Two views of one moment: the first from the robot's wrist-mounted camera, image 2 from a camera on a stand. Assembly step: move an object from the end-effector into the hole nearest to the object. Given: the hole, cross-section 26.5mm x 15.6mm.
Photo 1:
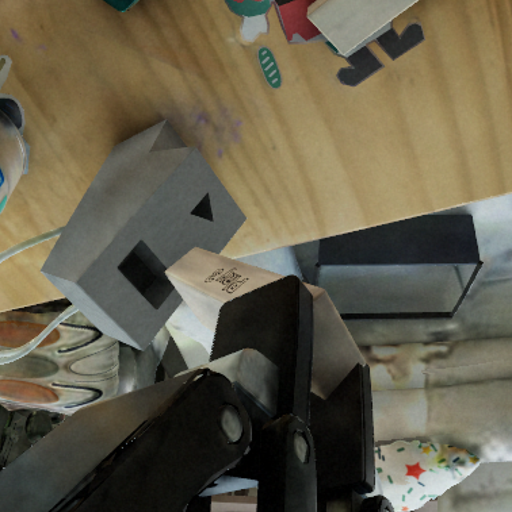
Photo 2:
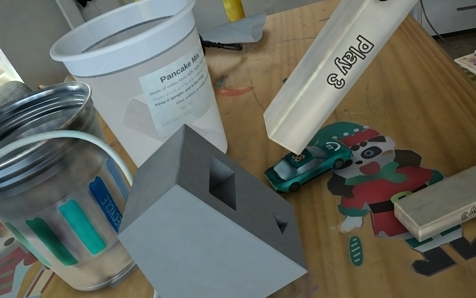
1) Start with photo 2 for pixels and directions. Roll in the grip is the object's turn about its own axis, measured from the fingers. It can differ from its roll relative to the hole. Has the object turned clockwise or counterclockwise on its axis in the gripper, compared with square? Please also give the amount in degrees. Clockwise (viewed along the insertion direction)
Clockwise, 8°

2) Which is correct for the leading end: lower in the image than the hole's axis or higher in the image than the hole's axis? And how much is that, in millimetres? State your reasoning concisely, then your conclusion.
Leading end at (279, 134), hole at (222, 181)
Gap along the axis ≈ 33.8 mm
Pushed straight in, it lands at (222, 181)
Its miss has a component of 0.4 px up in the image
Scale that way ≈ 2.26 px/mm
Offset = 0.4 / 2.26 = 0.2 mm
Answer: Higher, 0.2 mm

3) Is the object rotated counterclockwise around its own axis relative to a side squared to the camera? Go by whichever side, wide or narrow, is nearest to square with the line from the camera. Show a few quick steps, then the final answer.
Across its leading end, its midline runs from (264, 125) to (294, 142)
Square to the camera, that would run from (265, 123) to (294, 144)
So it's rolled about 19° counterclockwise
Answer: Yes

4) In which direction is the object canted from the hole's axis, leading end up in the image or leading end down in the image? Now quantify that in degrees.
Down, 14°

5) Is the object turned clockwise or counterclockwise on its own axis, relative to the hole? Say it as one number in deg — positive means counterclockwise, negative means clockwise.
-7

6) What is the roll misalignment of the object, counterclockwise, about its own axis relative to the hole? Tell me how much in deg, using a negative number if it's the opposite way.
-7
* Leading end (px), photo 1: (198, 286)
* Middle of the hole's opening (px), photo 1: (149, 275)
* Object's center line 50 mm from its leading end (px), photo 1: (271, 321)
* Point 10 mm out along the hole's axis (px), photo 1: (162, 278)
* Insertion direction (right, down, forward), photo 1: [-0.66, -0.08, 0.75]
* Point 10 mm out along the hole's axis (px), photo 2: (238, 168)
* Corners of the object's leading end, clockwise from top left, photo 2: (262, 114), (289, 130), (299, 156), (267, 138)
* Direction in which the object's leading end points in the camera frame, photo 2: [-0.53, 0.77, 0.36]
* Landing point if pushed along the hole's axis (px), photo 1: (148, 275)
